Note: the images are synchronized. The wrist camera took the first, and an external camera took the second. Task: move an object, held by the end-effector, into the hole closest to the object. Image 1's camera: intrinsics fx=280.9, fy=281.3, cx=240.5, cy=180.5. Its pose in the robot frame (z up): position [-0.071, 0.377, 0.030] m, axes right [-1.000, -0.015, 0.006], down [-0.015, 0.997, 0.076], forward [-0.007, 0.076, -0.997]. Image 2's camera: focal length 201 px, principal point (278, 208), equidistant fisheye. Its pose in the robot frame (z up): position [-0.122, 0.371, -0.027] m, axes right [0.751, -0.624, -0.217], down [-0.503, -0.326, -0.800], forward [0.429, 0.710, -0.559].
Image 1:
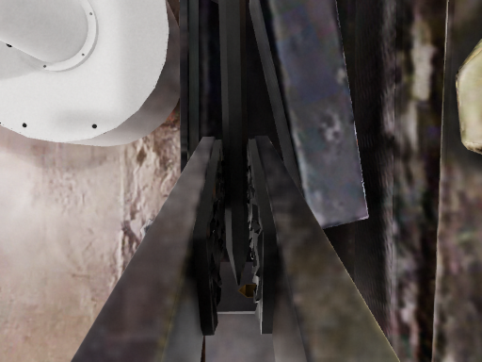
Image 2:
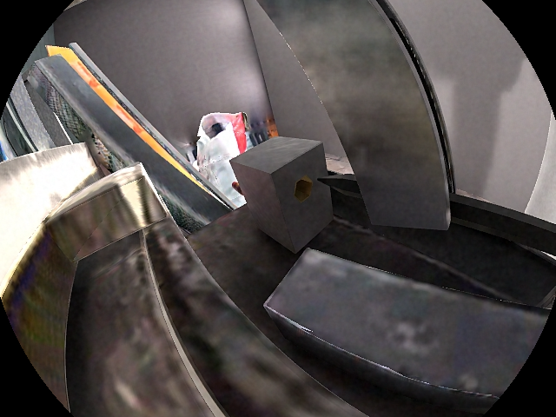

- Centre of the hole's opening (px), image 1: (253, 290)
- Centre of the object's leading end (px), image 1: (238, 284)
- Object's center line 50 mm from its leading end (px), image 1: (235, 139)
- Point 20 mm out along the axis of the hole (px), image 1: (254, 235)
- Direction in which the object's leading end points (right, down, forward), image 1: [0.02, 0.98, 0.18]
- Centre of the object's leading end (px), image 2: (317, 179)
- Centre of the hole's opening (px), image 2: (303, 189)
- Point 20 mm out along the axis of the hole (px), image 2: (345, 204)
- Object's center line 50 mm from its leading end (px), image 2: (450, 207)
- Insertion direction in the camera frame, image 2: [-0.62, -0.33, 0.71]
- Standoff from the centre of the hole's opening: 3.3 mm
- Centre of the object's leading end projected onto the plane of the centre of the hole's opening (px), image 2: (311, 177)
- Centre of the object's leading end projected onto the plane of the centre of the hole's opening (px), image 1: (238, 294)
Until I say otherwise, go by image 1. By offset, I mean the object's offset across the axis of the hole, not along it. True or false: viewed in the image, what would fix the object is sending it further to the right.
True
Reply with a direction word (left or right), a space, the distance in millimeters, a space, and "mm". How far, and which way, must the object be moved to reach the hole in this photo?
right 5.3 mm
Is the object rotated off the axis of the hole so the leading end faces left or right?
Right
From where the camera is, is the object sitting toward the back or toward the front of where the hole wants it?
front
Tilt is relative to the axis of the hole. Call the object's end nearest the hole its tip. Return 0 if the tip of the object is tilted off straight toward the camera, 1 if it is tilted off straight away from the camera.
1
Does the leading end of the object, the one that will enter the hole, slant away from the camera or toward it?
away
